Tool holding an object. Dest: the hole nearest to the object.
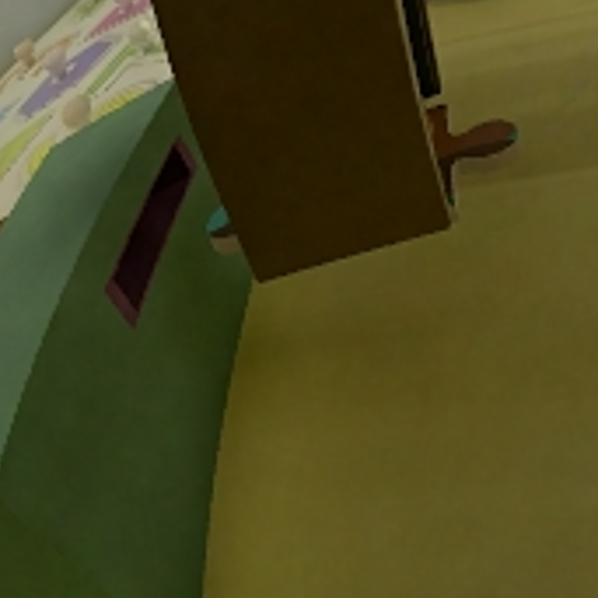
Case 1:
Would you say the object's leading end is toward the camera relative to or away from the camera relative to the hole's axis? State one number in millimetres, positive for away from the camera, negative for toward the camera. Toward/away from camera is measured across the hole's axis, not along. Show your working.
Leading end at (210, 232), hole at (155, 221)
Gap along the axis ≈ 8.3 mm
Pushed straight in, it lands at (170, 252)
Its miss has a component of 3.5 px away from the camera
Scale that way ≈ 3.45 px/mm
Offset = 3.5 / 3.45 = 1.0 mm
Answer: 1.0
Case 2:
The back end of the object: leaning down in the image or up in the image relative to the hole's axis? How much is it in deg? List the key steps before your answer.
Leading end at (210, 232)
50 mm back along its center line: (519, 137)
If it were straight, that would be at (506, 105)
The difference has a component of 37.3 px down in the image
At about 7.3 px/mm, that's 37.3 / 7.3 = 5.1 mm
Its back end leans asin(5.1 / 50) = 6° that way, so its leading end points up in the image
Answer: 6° down
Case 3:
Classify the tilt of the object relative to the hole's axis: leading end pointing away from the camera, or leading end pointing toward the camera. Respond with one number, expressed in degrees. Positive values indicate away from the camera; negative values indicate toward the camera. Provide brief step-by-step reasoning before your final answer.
If it were straight, the object would be seen about 60° from end-on
It's seen about 68° from end-on
Its back end leans 68 - 60 = 8° away from the camera, so its leading end points toward the camera
Answer: -8
